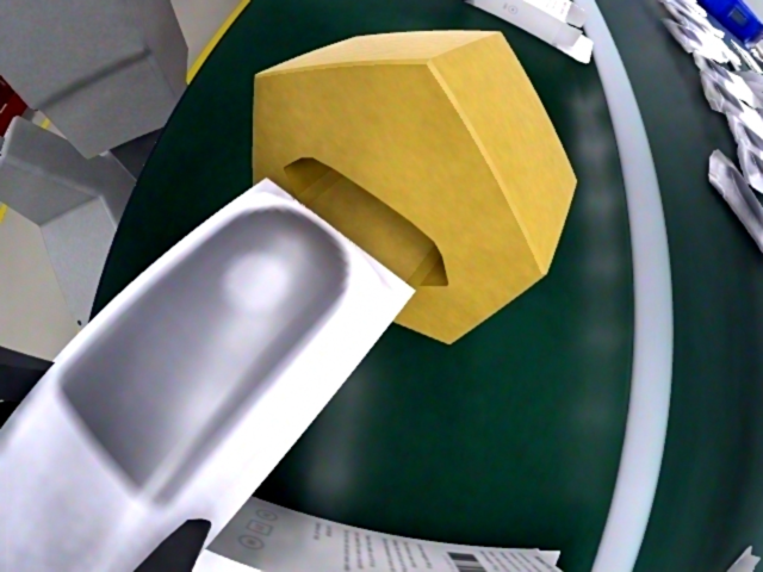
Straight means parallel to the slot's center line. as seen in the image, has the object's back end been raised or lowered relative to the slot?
it's been raised.
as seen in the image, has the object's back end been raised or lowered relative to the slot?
it's been raised.
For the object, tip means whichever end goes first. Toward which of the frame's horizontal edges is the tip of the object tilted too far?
Toward the bottom edge
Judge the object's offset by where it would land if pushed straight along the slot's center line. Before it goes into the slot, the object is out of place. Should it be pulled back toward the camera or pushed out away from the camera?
Pulled back
